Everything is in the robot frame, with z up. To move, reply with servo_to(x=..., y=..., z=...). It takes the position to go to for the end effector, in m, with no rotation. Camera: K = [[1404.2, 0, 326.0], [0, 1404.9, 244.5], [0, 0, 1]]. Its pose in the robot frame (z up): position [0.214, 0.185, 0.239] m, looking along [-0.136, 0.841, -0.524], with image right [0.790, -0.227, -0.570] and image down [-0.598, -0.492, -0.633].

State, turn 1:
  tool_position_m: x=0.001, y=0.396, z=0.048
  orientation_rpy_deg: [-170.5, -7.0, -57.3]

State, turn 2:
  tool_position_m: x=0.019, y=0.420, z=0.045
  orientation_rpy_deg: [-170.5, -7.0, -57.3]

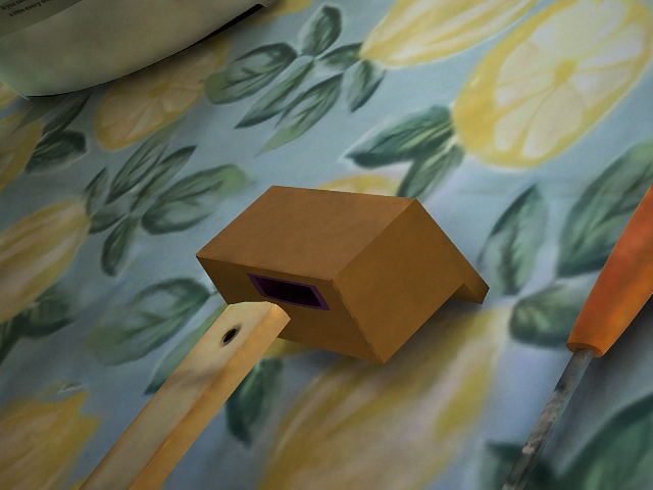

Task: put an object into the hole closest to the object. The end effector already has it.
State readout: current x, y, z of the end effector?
x=0.019, y=0.420, z=0.045

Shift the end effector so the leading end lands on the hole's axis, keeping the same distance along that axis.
servo_to(x=0.020, y=0.419, z=0.044)
